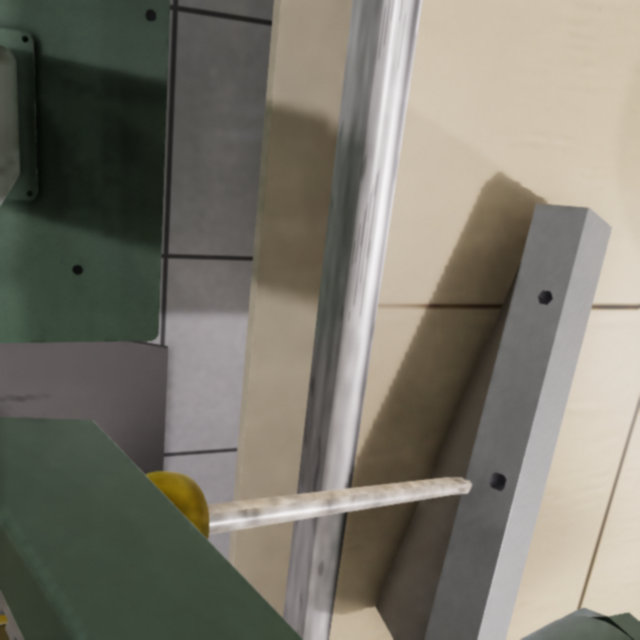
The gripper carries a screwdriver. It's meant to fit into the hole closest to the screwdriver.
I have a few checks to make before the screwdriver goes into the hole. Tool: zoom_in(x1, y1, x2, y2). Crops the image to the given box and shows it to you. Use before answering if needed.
zoom_in(420, 440, 540, 560)
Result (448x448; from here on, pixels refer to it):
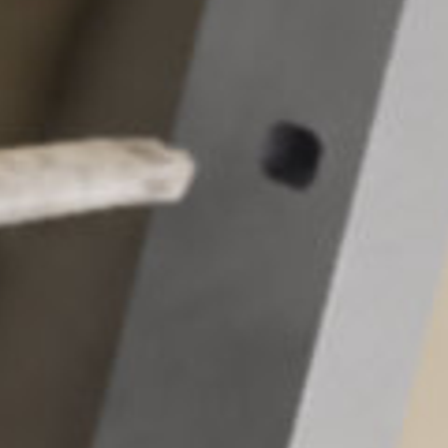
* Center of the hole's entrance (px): (290, 155)
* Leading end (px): (188, 167)
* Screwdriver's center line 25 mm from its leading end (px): (53, 185)
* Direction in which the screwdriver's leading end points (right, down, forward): [0.62, 0.14, 0.77]
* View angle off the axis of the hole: 24.6°
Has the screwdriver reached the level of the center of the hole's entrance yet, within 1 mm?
No
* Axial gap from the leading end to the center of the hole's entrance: 31.7 mm
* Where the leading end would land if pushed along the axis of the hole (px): (333, 153)
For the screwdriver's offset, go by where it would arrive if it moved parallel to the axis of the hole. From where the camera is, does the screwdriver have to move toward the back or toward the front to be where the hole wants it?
back
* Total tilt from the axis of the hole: 1.0°
